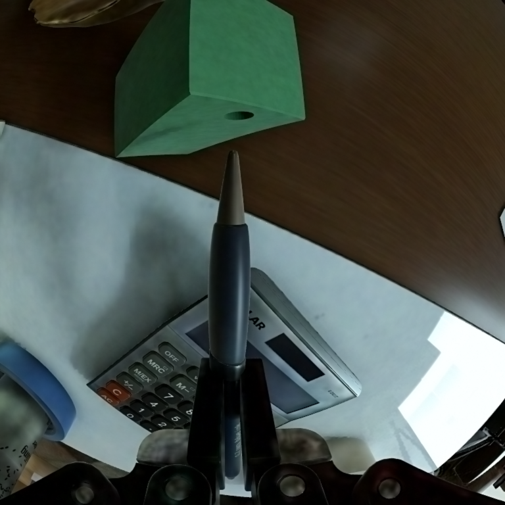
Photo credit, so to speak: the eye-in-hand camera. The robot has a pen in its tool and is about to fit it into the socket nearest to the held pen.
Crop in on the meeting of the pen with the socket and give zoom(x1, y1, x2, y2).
zoom(100, 60, 310, 270)
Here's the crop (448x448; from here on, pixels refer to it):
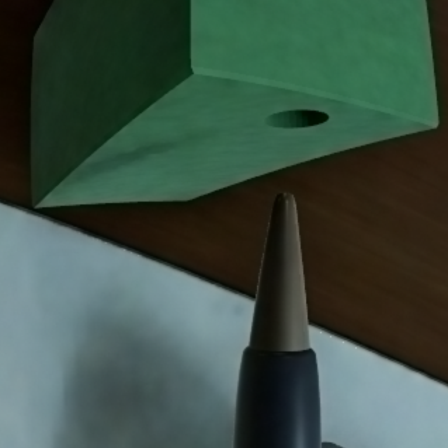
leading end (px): [285, 192]
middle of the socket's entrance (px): [296, 119]
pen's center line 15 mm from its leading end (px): [277, 332]
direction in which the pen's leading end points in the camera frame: [0.06, -0.96, -0.26]
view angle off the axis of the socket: 73°
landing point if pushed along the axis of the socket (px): [280, 113]
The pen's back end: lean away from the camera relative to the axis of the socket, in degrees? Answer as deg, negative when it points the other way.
1
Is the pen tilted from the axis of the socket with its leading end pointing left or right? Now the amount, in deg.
7° right
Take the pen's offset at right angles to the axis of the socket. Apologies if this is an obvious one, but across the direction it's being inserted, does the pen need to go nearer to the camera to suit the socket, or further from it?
further
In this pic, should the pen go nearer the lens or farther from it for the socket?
Farther
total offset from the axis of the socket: 3.1 mm
